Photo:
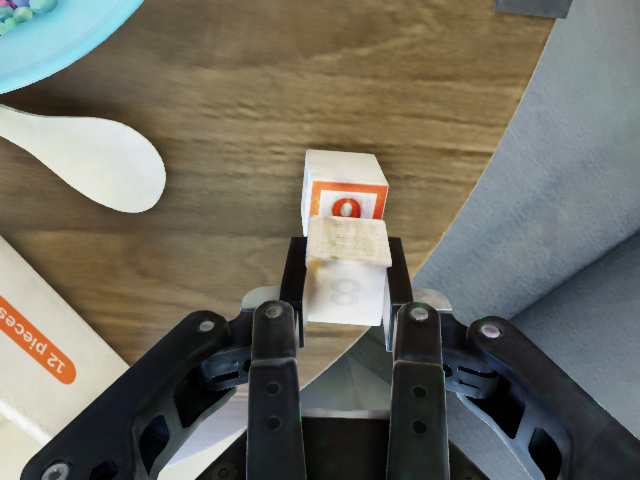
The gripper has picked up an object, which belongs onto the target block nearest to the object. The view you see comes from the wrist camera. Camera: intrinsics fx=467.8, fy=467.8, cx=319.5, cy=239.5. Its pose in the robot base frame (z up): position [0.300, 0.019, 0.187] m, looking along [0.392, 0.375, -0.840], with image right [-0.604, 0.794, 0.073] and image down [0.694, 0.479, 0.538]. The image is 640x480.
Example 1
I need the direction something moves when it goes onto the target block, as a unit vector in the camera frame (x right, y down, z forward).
[-0.07, -0.54, 0.84]
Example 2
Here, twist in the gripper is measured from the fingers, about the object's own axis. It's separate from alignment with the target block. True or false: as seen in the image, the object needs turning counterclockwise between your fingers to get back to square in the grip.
True
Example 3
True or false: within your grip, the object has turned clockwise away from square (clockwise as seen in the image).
True
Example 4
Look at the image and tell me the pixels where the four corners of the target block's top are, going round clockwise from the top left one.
x=311, y=179, x=390, y=184, x=376, y=250, x=304, y=246
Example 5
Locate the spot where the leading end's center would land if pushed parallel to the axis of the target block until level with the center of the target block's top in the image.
x=342, y=242
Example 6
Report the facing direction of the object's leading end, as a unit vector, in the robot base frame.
[-0.08, 0.07, -0.99]
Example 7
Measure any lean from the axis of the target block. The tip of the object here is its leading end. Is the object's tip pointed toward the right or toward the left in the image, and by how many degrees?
Toward the right, 6.2°
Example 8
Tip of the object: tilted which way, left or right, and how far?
6.2° to the right
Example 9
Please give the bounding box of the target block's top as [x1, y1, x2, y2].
[304, 179, 390, 250]
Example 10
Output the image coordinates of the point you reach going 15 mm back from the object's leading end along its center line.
x=344, y=270
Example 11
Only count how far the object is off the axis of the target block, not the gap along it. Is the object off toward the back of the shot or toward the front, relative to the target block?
Toward the back
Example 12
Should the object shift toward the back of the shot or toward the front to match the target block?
Toward the front
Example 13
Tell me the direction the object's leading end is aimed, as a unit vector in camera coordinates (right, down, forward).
[0.03, -0.55, 0.83]
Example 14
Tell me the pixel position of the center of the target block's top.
x=345, y=216
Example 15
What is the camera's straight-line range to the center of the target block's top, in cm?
18.2 cm
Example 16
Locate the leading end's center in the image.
x=343, y=247
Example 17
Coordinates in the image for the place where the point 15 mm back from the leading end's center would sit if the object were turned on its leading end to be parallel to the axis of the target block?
x=348, y=269
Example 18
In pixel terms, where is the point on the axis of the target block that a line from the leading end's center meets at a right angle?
x=346, y=220
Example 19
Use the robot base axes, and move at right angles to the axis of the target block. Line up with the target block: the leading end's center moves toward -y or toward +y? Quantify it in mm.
6.6 mm -y
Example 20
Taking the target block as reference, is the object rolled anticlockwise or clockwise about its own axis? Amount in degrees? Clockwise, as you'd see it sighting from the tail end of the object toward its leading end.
1.9° anticlockwise
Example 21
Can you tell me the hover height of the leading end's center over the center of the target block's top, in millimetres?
3.3
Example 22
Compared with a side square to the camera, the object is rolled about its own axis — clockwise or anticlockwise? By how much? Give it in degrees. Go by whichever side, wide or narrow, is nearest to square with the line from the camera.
6.3° clockwise
